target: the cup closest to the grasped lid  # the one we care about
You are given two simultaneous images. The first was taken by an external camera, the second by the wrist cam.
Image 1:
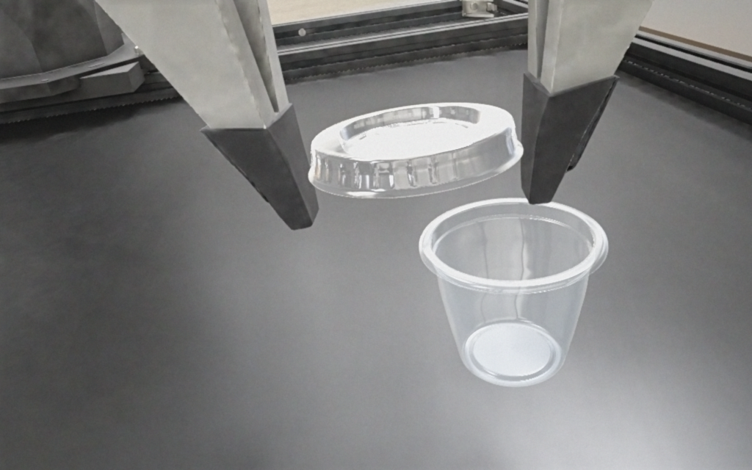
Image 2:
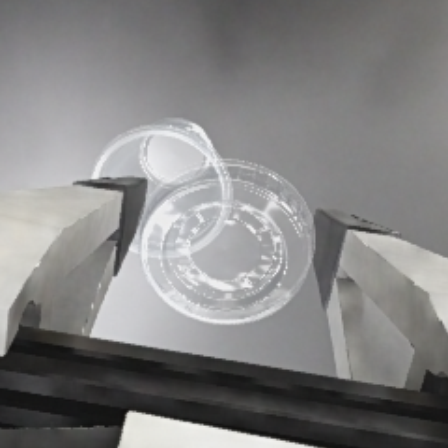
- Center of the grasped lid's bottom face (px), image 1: (413, 158)
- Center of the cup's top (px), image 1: (510, 236)
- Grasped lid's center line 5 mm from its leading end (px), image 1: (411, 136)
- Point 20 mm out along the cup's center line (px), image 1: (509, 157)
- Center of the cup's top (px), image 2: (159, 195)
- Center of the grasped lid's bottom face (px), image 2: (225, 240)
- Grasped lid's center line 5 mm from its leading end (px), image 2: (224, 251)
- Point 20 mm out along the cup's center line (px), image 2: (148, 226)
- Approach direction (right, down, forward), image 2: [0.07, -0.27, 0.96]
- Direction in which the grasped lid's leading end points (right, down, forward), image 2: [0.06, -0.34, 0.94]
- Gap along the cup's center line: 22.2 mm
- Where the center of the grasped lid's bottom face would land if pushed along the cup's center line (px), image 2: (229, 203)
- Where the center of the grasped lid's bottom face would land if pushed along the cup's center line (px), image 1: (422, 245)
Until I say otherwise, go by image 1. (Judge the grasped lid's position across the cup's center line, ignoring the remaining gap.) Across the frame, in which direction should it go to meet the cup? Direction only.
right
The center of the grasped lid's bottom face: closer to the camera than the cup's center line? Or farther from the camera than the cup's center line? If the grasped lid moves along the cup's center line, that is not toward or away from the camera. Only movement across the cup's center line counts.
Closer
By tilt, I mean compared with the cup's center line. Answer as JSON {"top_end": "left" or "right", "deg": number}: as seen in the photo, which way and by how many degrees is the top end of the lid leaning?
{"top_end": "left", "deg": 1.6}
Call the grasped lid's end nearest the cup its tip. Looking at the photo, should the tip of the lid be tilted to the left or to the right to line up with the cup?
To the left.
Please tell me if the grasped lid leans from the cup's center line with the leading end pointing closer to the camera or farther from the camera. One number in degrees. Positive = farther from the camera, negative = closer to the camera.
-4.2
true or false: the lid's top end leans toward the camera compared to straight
false
